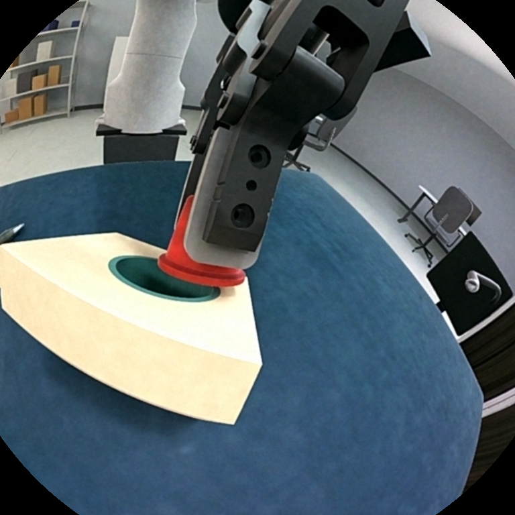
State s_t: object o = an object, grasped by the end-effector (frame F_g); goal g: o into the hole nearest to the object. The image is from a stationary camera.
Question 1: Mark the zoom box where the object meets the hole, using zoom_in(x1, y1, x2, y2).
zoom_in(60, 90, 320, 350)
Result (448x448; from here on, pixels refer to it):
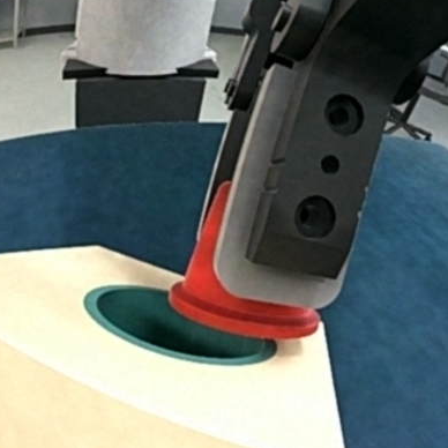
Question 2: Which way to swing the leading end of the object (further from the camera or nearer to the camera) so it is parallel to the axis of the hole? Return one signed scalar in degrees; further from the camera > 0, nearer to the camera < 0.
-1
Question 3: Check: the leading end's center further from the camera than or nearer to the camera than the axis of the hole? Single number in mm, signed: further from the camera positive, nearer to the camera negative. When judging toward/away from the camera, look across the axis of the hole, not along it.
2.8
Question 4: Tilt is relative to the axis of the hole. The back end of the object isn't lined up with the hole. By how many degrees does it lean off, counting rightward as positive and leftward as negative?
-5°
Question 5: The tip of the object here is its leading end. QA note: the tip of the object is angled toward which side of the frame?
Right
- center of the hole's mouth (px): (181, 318)
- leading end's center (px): (243, 311)
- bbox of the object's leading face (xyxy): [168, 289, 317, 339]
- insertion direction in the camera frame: [-0.32, 0.94, 0.10]
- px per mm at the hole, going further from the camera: 1.4
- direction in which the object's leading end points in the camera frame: [-0.25, 0.96, 0.14]
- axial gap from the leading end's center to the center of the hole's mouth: 4.7 mm
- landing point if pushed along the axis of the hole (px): (238, 330)
